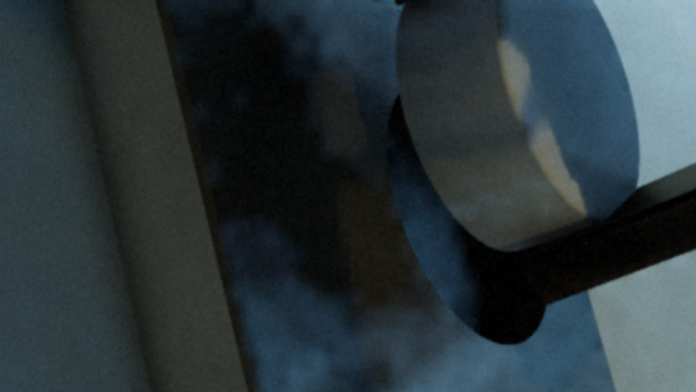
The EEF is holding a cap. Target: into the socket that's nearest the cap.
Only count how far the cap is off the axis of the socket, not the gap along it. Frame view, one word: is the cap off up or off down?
up
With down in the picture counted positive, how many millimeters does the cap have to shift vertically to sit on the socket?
12.0 mm
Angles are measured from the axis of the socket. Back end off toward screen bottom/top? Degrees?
Toward screen bottom, 4°
